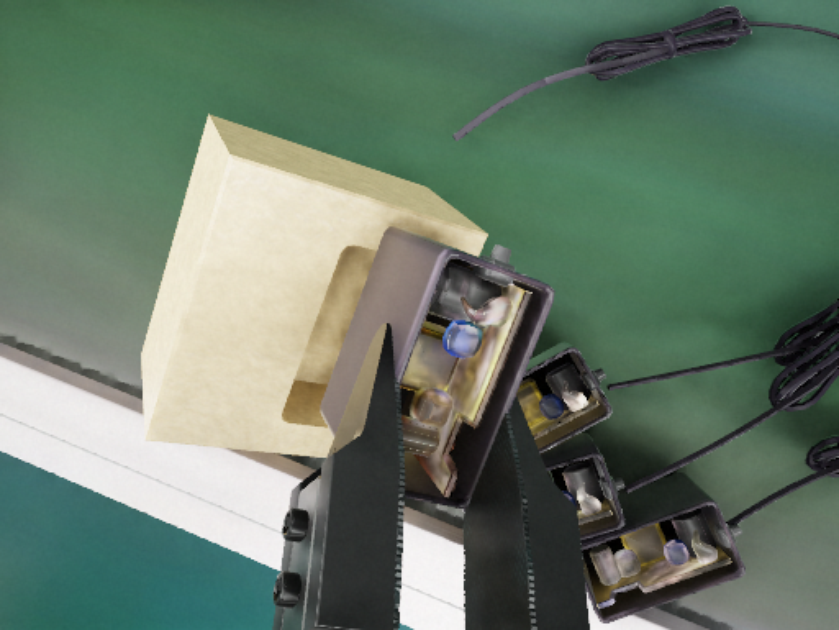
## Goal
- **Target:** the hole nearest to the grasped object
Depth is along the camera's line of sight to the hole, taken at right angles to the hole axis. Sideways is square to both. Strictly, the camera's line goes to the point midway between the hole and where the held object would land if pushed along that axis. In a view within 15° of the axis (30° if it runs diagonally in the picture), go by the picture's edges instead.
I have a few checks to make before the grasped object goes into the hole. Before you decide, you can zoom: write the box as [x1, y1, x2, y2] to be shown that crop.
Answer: [250, 50, 690, 490]
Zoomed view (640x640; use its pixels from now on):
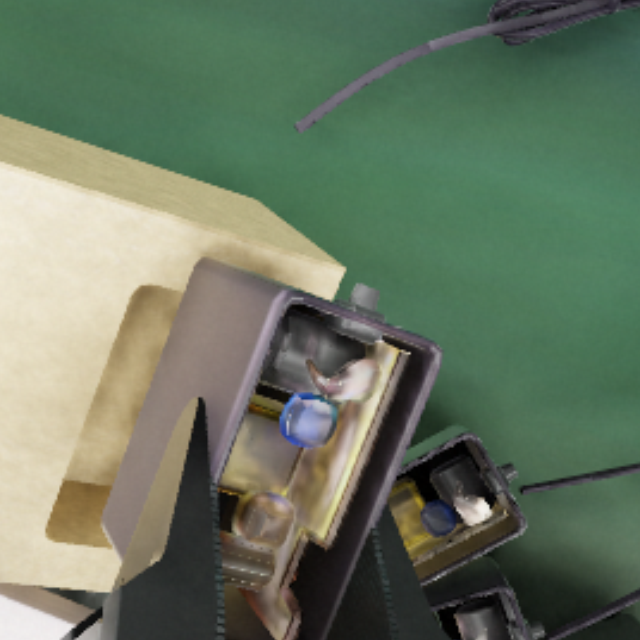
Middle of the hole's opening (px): [160, 430]
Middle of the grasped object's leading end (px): [214, 412]
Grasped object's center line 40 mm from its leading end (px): [304, 489]
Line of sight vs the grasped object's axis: 23°
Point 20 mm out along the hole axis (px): [196, 489]
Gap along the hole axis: 8.6 mm
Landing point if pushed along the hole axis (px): [198, 390]
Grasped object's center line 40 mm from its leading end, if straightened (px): [313, 547]
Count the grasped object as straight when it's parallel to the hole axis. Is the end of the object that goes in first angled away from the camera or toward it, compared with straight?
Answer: away
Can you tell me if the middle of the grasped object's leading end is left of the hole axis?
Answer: No
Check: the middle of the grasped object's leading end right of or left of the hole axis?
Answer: Right
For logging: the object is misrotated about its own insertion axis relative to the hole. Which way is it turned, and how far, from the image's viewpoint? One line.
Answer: clockwise 3 degrees
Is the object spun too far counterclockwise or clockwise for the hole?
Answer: Clockwise
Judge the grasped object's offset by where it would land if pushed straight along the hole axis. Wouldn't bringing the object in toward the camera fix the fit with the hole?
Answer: No
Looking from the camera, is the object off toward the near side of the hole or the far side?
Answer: Near side
